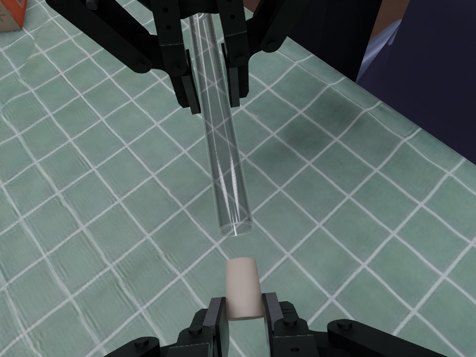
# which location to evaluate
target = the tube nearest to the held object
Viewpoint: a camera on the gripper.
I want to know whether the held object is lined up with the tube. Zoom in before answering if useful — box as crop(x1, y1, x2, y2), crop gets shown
crop(130, 200, 280, 350)
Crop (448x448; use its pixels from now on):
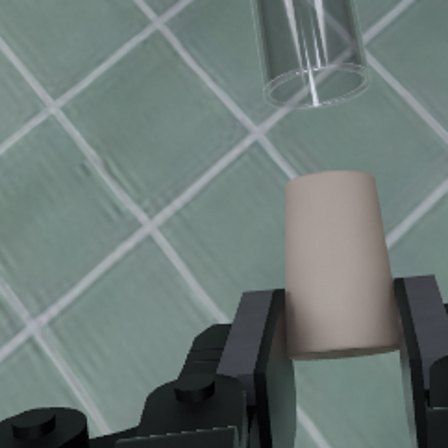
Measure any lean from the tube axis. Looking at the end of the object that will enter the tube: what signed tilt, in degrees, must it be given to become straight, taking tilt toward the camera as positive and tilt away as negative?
-3.1°
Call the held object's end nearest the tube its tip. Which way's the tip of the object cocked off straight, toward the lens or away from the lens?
Toward
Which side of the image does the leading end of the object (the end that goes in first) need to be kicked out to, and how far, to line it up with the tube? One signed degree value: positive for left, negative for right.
4.7°
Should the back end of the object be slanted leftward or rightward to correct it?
It should be slanted rightward.
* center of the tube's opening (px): (318, 90)
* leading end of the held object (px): (330, 180)
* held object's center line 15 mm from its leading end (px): (337, 271)
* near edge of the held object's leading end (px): (327, 169)
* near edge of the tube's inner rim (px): (315, 73)
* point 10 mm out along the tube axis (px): (327, 144)
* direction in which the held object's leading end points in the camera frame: [-0.08, -0.90, 0.44]
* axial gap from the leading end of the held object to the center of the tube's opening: 16 mm
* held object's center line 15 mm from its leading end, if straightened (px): (345, 269)
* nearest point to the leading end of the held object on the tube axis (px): (333, 179)
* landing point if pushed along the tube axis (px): (314, 91)
